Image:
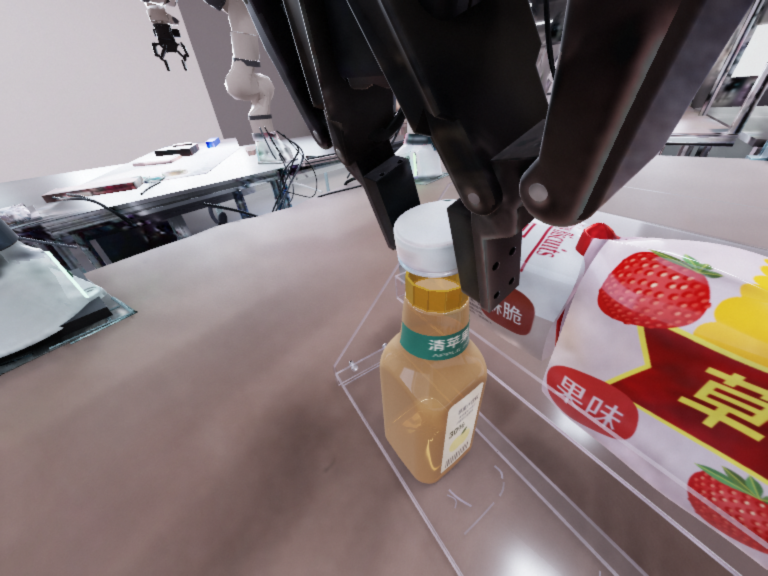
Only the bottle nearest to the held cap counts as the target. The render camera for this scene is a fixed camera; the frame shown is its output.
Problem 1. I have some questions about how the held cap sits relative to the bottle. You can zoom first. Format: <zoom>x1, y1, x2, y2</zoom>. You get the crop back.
<zoom>360, 190, 500, 330</zoom>
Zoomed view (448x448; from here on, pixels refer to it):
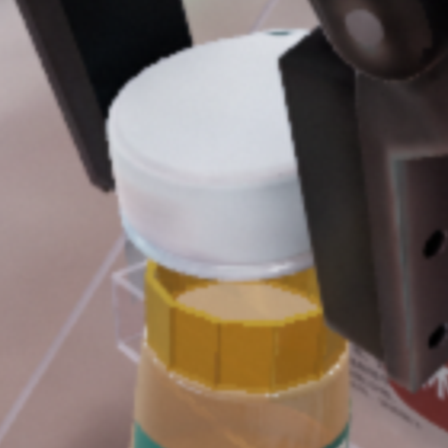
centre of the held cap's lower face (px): [247, 196]
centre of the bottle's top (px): [248, 267]
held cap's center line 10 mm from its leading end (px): [244, 141]
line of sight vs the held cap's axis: 53.2°
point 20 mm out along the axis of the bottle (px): [255, 150]
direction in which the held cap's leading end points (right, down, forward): [0.19, 0.71, 0.67]
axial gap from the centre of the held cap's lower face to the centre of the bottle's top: 12 mm
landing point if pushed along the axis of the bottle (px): [243, 265]

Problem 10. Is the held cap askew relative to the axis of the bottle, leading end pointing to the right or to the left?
right

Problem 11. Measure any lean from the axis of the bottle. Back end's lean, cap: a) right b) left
b

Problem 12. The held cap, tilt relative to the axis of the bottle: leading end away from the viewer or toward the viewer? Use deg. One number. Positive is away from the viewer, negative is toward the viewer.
10.3

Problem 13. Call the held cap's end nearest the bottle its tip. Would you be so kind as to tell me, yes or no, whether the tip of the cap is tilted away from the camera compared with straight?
Yes
